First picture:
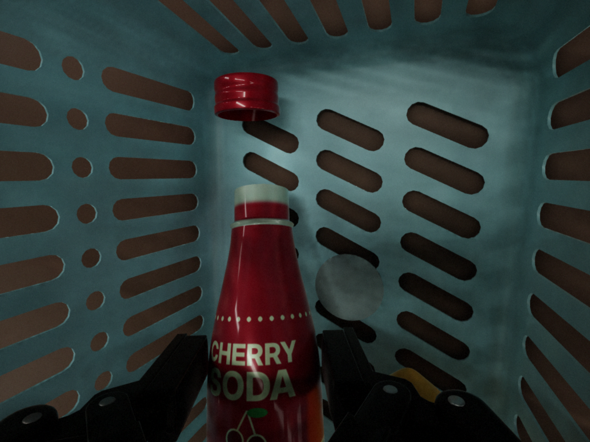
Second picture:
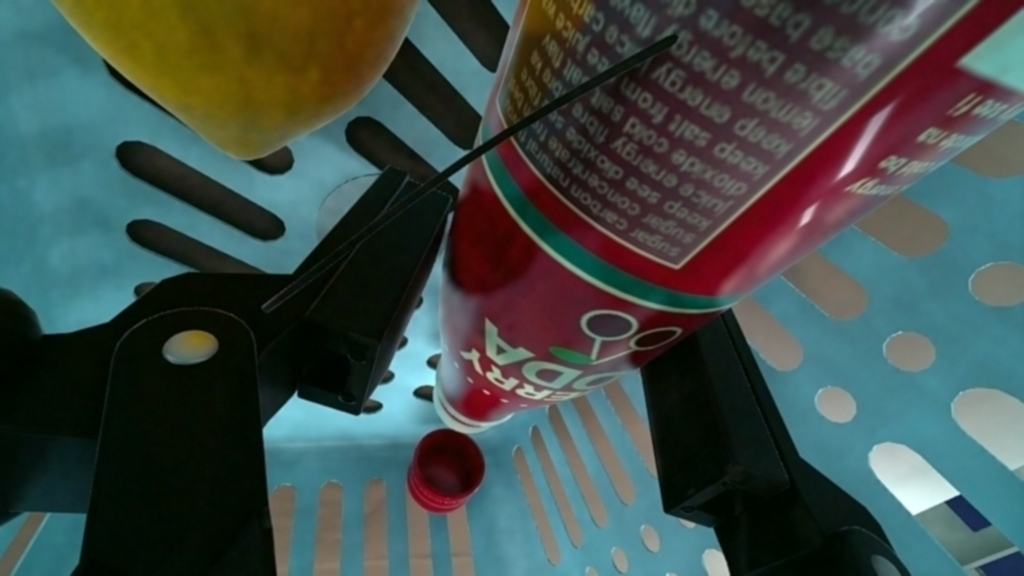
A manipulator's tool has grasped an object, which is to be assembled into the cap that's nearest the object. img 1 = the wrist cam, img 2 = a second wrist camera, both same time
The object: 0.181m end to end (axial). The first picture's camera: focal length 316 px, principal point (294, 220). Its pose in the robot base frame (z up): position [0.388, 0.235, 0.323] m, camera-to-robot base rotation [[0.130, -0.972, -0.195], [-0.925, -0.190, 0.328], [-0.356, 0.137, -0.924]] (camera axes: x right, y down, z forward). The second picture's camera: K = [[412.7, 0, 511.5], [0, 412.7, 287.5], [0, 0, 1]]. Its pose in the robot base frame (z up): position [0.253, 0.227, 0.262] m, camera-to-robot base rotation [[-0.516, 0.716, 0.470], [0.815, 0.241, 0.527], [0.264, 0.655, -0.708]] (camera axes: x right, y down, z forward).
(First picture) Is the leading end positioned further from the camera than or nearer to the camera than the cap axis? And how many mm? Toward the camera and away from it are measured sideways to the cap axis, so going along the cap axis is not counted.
Further, 4.1 mm
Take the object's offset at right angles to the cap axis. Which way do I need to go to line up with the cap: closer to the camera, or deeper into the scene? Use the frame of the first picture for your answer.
Closer to the camera.
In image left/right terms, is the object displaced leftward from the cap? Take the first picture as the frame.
No
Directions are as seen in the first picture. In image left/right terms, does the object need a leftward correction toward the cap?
Yes
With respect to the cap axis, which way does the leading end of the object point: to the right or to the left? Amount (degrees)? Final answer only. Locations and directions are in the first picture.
Right, 1°
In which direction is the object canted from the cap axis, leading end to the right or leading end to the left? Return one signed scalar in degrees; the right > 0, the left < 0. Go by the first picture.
1
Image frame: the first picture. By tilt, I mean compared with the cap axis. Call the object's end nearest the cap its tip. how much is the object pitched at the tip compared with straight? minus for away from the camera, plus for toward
-18°
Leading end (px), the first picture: (261, 191)
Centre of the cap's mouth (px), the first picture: (247, 115)
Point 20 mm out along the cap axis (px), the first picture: (249, 156)
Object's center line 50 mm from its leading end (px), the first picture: (263, 287)
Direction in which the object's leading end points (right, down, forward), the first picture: [-0.04, -0.98, 0.18]
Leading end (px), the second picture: (469, 395)
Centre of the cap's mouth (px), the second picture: (450, 460)
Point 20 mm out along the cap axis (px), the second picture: (464, 435)
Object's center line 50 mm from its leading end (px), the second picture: (509, 341)
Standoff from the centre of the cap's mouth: 38.6 mm
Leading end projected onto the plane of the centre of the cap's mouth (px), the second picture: (442, 447)
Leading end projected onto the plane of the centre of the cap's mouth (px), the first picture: (258, 117)
